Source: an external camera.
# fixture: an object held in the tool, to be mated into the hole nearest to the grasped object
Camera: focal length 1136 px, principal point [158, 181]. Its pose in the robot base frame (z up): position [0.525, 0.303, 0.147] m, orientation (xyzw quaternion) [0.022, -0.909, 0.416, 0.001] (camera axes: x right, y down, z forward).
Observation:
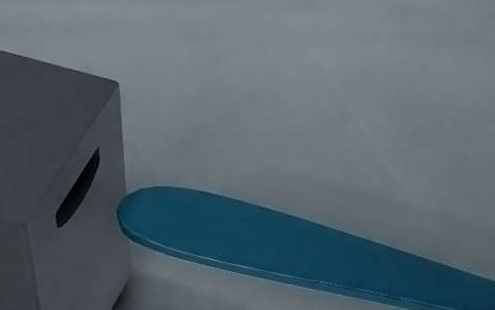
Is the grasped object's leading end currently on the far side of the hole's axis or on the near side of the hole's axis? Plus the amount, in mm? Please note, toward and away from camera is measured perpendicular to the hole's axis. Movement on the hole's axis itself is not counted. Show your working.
Leading end at [120, 207], hole at [79, 191]
Gap along the axis ≈ 4.2 mm
Pushed straight in, it lands at [94, 200]
Its miss has a component of 17.5 px to the far side
Scale that way ≈ 2.28 px/mm
Offset = 17.5 / 2.28 = 7.7 mm
Answer: Far side, 7.7 mm

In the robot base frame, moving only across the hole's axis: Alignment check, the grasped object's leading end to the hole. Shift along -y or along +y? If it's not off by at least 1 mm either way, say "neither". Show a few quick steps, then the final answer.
Move toward the bottom of the picture ≈ -0.5 mm, along [0.25, 0.66, -0.71]
Move to the far side ≈ -7.7 mm, along [-0.25, -0.66, -0.71]
y: -0.5 × 0.66 + -7.7 × -0.66 = 4.8 mm
Answer: +y

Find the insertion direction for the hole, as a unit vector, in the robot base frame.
[0.94, -0.35, 0.00]

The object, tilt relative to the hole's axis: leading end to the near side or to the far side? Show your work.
Leading end at [120, 207]
30 mm back along its center line: [314, 264]
If it were straight, that would be at [312, 265]
The difference has a component of 1.8 px to the far side
At about 0.95 px/mm, that's 1.8 / 0.95 = 1.9 mm
Its back end leans asin(1.9 / 30) = 4° that way, so its leading end points to the near side
Answer: Near side

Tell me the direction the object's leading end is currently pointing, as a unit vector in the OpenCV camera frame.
[-0.94, -0.27, 0.22]

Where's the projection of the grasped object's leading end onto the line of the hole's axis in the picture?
[105, 199]
